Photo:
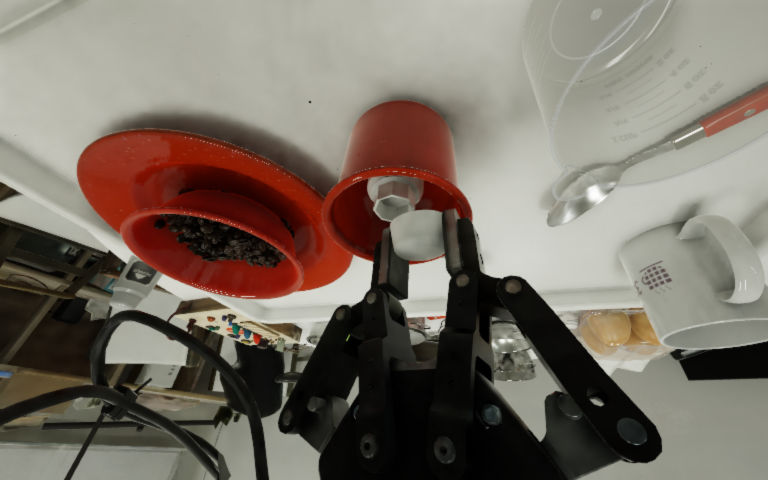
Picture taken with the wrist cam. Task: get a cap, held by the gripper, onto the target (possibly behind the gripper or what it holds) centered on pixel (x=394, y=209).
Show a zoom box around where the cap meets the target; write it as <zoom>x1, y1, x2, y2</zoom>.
<zoom>330, 100, 520, 290</zoom>
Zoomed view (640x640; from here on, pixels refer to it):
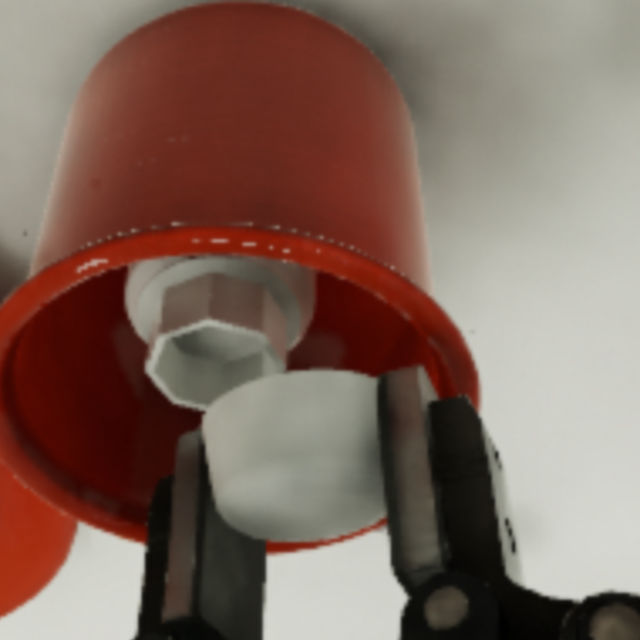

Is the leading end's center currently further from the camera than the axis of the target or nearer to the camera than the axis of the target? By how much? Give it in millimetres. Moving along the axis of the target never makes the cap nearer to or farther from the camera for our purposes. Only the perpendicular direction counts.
nearer, 12.0 mm

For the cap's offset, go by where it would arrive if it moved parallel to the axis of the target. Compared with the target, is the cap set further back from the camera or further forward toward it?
Further forward

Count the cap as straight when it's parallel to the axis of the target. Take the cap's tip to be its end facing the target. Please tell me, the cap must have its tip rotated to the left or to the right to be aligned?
To the right.

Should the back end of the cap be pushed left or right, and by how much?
Left, 7°

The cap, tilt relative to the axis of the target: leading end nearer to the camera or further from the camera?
nearer

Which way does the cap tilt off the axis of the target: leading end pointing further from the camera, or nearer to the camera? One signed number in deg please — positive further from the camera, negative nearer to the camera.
-12

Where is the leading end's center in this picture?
(299, 419)

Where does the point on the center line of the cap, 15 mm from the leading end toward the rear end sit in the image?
(309, 504)

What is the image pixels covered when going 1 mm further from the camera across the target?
3.6

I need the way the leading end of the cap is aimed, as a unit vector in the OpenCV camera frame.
[-0.06, -0.91, 0.40]

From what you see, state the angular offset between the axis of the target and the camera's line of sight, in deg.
48°

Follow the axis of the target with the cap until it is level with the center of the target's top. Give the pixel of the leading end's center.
(299, 326)
